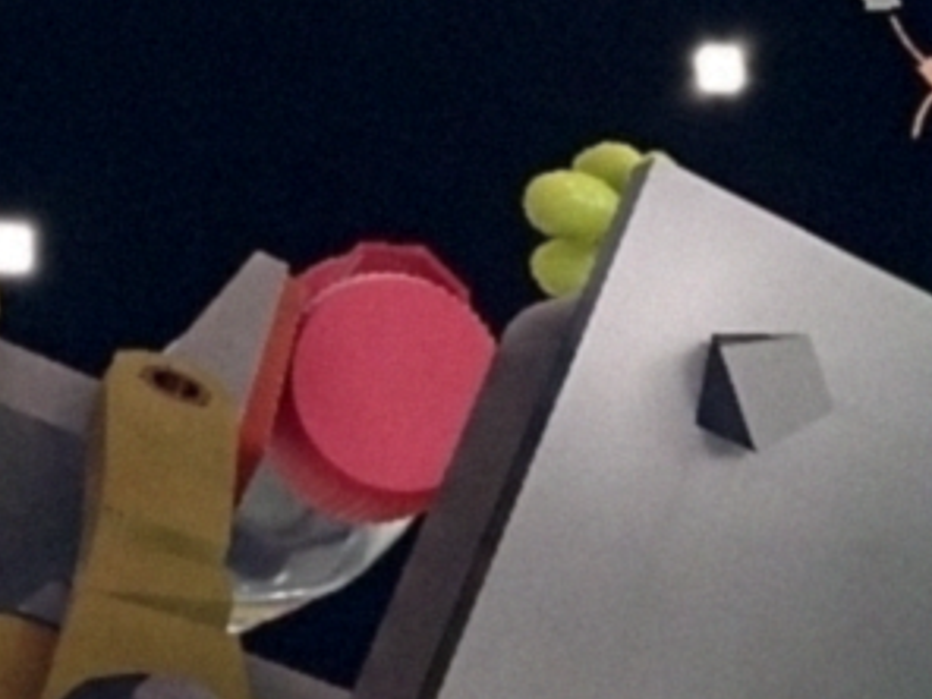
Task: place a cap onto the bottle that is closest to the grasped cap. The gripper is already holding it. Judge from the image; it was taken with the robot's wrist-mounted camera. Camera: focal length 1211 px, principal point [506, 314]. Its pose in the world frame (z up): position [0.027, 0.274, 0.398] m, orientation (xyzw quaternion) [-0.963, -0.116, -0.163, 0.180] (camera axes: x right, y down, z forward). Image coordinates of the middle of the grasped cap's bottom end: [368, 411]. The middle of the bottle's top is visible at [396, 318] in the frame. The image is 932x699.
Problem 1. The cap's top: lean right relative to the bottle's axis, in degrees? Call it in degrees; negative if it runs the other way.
0
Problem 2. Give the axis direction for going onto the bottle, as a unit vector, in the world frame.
[0.00, 0.00, -1.00]
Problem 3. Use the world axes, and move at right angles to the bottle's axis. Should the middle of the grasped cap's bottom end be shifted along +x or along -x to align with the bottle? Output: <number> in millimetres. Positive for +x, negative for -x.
3
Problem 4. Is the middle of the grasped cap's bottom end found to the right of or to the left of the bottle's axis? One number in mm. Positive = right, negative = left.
-6
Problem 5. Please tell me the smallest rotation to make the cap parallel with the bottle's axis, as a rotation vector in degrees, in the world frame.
[0, 0, 0]
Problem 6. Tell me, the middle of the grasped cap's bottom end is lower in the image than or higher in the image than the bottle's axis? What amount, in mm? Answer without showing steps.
Lower, 17 mm
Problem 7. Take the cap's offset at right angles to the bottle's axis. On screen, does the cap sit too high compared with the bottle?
No
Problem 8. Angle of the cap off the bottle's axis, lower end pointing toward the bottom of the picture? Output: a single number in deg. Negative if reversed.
0
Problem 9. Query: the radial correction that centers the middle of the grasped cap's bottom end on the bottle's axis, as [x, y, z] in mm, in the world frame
[2.9, 17.7, 0.0]
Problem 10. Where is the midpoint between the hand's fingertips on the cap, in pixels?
[371, 398]
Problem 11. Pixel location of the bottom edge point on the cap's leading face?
[364, 525]
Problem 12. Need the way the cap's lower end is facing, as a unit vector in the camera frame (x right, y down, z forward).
[-0.36, 0.30, 0.88]
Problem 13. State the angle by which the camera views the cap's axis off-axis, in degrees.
20 deg
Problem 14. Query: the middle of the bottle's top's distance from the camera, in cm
17.9 cm
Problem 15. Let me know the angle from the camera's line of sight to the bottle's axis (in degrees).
24 deg
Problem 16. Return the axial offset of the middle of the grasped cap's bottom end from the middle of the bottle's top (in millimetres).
9 mm
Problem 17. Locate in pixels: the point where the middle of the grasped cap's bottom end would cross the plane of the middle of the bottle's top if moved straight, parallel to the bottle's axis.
[352, 426]
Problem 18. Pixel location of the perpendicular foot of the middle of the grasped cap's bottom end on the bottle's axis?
[414, 298]
